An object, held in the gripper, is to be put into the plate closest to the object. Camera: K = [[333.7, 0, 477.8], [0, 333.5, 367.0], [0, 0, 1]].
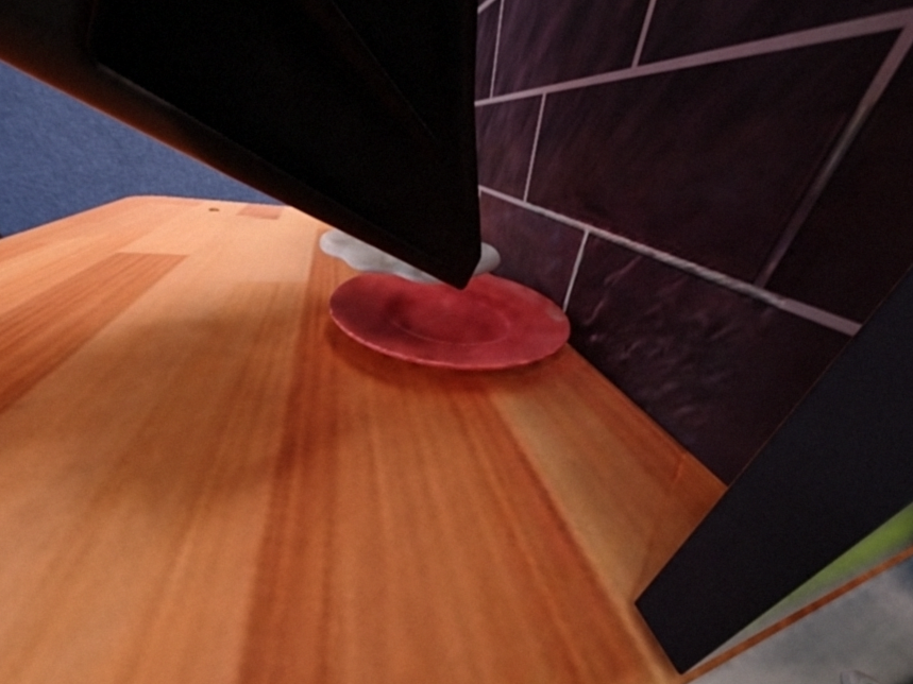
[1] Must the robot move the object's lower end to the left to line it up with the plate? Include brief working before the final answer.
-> Bottom at [413, 257], plate at [454, 304]
Gap along the axis ≈ 19.4 mm
Pushed straight in, it lands at [412, 308]
Its miss has a component of 41.9 px to the left
Scale that way ≈ 2.53 px/mm
Offset = 41.9 / 2.53 = 16.6 mm
So: No
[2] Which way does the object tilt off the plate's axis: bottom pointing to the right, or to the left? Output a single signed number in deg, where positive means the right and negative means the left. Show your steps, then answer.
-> Bottom at [413, 257]
10 mm back along its center line: [414, 227]
If it were straight, that would be at [414, 227]
The difference has a component of 0.3 px to the left
At about 3.02 px/mm, that's 0.3 / 3.02 = 0.1 mm
Its back end leans asin(0.1 / 10) = 1° that way, so its bottom points to the right
So: 1
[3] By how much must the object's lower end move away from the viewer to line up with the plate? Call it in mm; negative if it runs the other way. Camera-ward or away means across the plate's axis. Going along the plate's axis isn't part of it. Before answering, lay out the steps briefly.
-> Bottom at [413, 257], plate at [454, 304]
Gap along the axis ≈ 19.4 mm
Pushed straight in, it lands at [412, 308]
Its miss has a component of 7.8 px toward the viewer
Scale that way ≈ 0.98 px/mm
Offset = 7.8 / 0.98 = 8.0 mm
So: 8.0
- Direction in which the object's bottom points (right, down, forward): [-0.12, 0.83, 0.54]
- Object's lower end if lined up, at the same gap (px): [459, 256]
